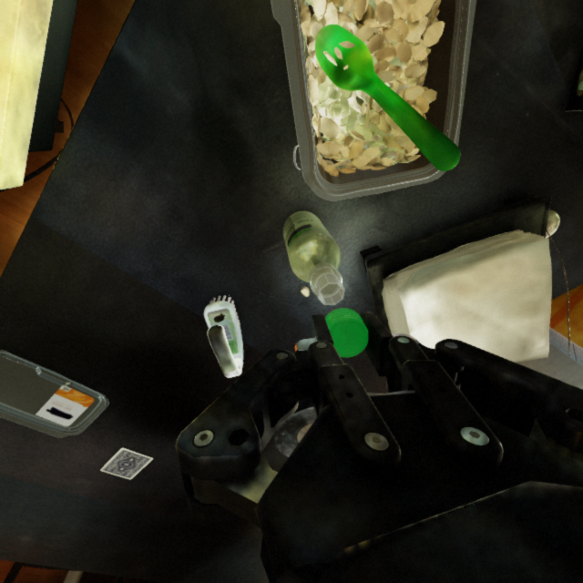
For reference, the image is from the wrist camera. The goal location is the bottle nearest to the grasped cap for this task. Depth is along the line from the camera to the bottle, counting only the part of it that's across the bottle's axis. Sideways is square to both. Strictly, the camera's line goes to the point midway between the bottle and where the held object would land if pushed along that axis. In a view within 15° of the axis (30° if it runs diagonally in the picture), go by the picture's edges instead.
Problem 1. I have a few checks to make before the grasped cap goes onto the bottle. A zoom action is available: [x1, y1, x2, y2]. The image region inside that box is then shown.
[270, 230, 380, 340]
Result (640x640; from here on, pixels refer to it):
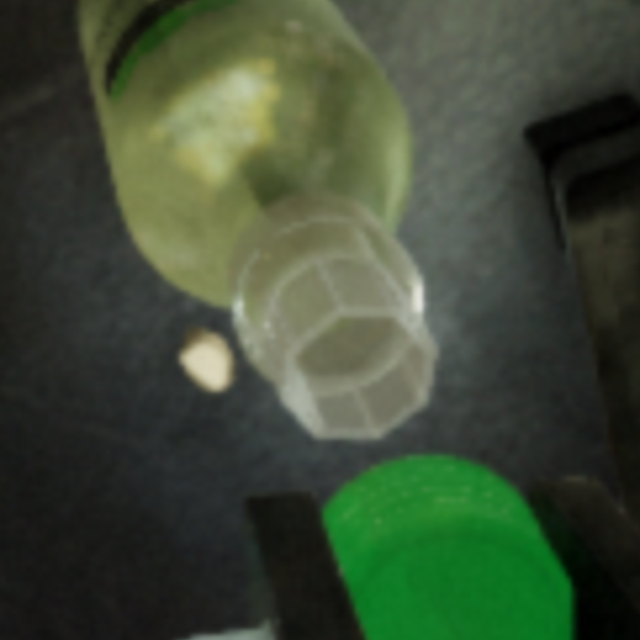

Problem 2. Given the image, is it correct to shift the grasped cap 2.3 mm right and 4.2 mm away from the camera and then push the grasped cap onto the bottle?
Not yet. That move goes the wrong way. Swing the grasped cap's back end 12° away from the camera, pivoting on its leading end. Move the grasped cap 2.3 mm right and 4.2 mm towards the camera. Then push it straight on.
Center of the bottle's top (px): x=359, y=374
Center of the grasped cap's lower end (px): x=419, y=558
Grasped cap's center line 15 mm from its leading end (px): x=447, y=623
